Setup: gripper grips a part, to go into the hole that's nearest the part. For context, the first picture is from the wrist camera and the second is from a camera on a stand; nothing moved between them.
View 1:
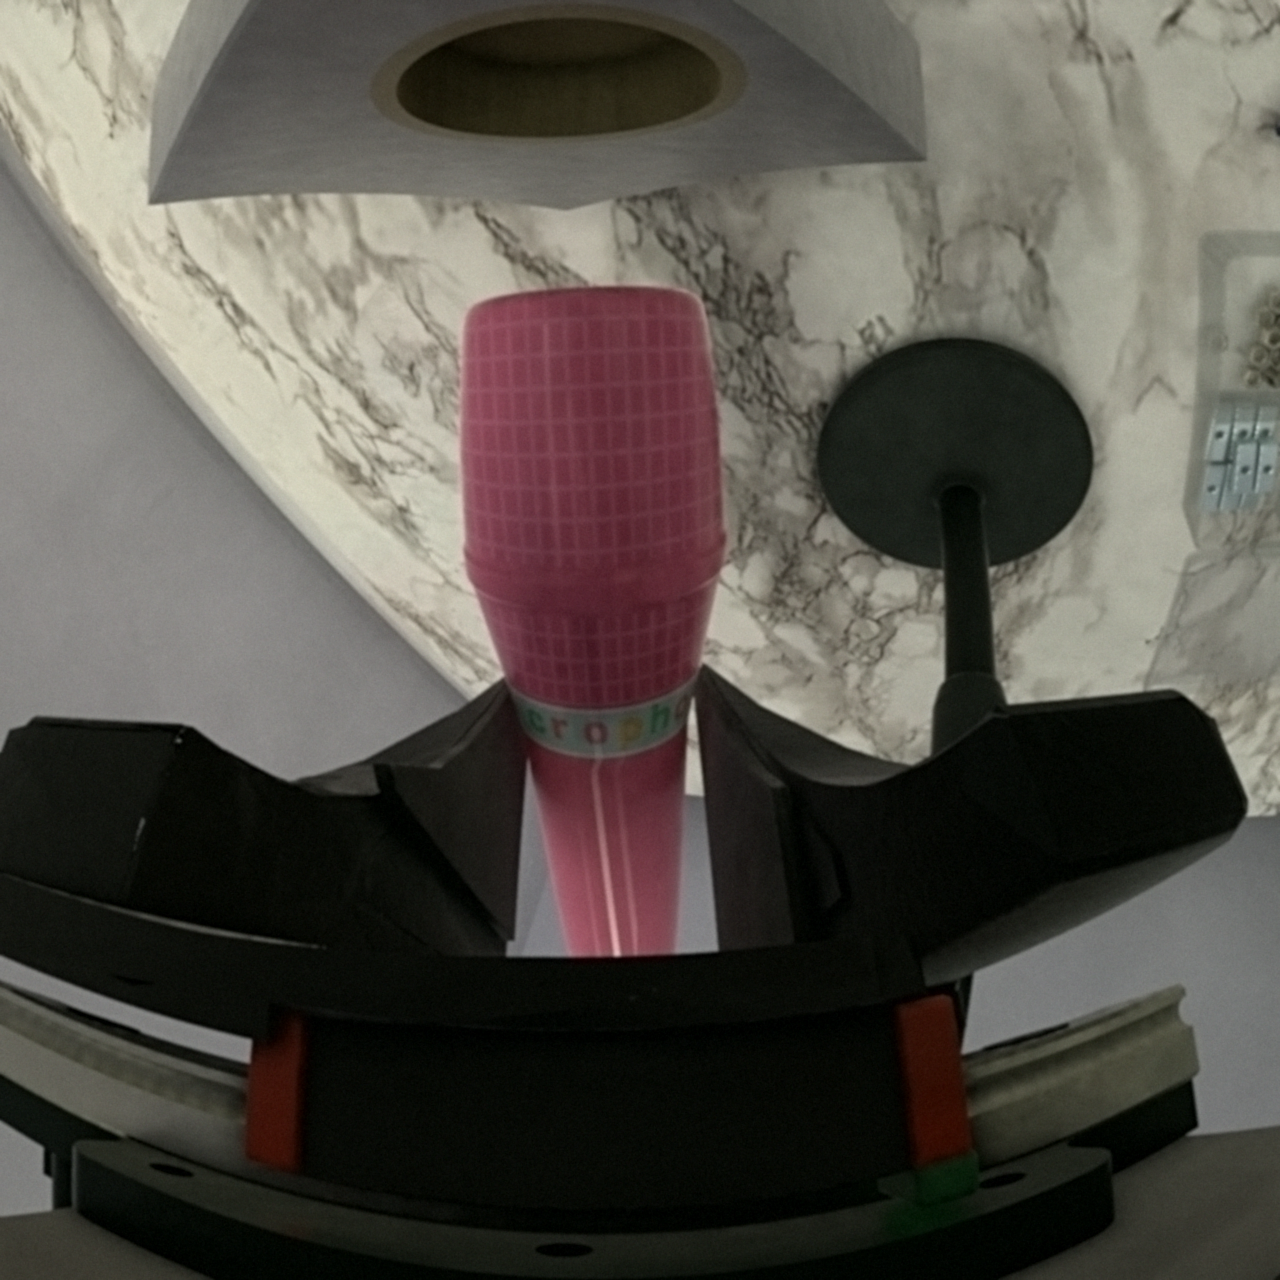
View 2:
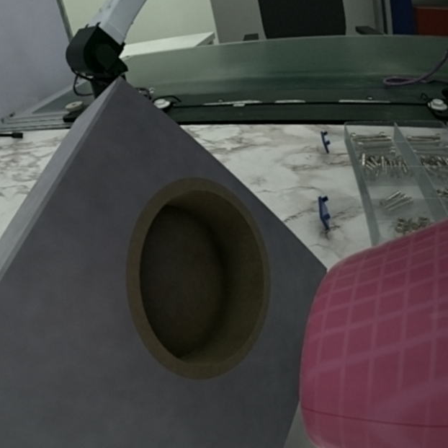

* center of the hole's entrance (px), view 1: (559, 89)
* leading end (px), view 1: (583, 293)
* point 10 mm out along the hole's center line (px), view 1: (559, 152)
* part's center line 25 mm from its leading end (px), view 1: (589, 436)
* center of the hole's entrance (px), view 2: (212, 276)
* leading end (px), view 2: (338, 354)
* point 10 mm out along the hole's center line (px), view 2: (243, 271)
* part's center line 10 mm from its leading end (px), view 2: (382, 353)
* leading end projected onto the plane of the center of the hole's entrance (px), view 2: (236, 352)
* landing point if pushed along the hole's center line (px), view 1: (580, 136)
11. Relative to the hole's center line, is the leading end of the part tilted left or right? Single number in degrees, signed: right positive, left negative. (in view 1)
-1
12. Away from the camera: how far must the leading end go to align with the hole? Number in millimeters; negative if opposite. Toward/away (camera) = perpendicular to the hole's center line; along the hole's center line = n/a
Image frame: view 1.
-22
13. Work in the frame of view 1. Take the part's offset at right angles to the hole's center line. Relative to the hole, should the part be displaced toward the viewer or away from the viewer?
Toward the viewer
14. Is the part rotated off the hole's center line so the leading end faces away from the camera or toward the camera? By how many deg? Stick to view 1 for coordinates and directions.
1° toward
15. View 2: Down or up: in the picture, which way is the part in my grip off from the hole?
down
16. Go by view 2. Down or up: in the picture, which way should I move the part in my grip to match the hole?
up
